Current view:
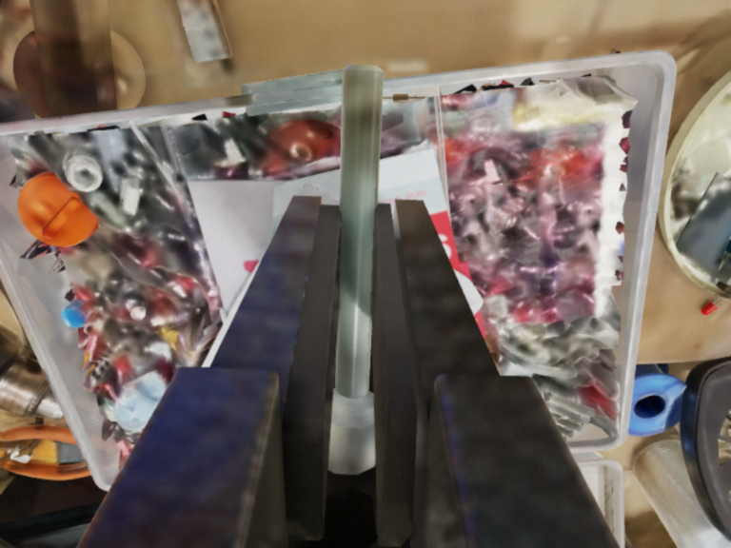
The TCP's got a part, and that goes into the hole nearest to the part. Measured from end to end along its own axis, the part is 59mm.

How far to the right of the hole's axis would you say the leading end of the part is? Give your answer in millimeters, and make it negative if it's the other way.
3.0
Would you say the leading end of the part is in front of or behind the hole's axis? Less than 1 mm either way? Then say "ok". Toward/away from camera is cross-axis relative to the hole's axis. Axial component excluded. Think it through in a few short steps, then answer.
Leading end at (346, 459), hole at (336, 522)
Gap along the axis ≈ 6.0 mm
Pushed straight in, it lands at (349, 486)
Its miss has a component of 32.9 px away from the viewer
Scale that way ≈ 5.12 px/mm
Offset = 32.9 / 5.12 = 6.4 mm
So: behind
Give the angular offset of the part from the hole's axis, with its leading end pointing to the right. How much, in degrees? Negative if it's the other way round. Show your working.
Leading end at (346, 459)
50 mm back along its center line: (367, 139)
If it were straight, that would be at (304, 145)
The difference has a component of 65.0 px to the right
At about 8.06 px/mm, that's 65.0 / 8.06 = 8.1 mm
Its back end leans asin(8.1 / 50) = 9° that way, so its leading end points to the left
So: -9
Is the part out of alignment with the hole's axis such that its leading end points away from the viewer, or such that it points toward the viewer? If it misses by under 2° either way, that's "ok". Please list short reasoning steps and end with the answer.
If it were straight, the part would be seen about 46° from end-on
It's seen about 51° from end-on
Its back end leans 51 - 46 = 5° away from the viewer, so its leading end points toward the viewer
So: toward
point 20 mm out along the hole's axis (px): (320, 420)
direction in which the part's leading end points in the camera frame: [-0.07, 0.94, 0.34]
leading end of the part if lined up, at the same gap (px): (331, 494)
